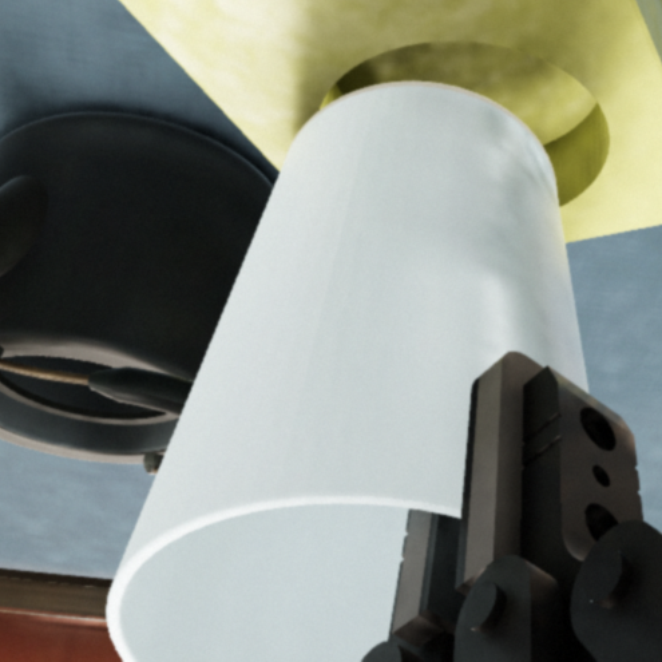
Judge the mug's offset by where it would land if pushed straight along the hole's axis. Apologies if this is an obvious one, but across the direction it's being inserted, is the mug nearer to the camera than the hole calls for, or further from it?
further

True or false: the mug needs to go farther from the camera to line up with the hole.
False

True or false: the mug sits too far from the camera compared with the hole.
True

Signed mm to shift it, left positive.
-8.9 mm

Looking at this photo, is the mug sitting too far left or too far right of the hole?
It's sitting too far left.

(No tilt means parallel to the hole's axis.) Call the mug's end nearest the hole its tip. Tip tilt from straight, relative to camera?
14° away from the camera.

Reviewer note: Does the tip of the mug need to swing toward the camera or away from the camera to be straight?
The tip needs to swing 14° toward the camera.
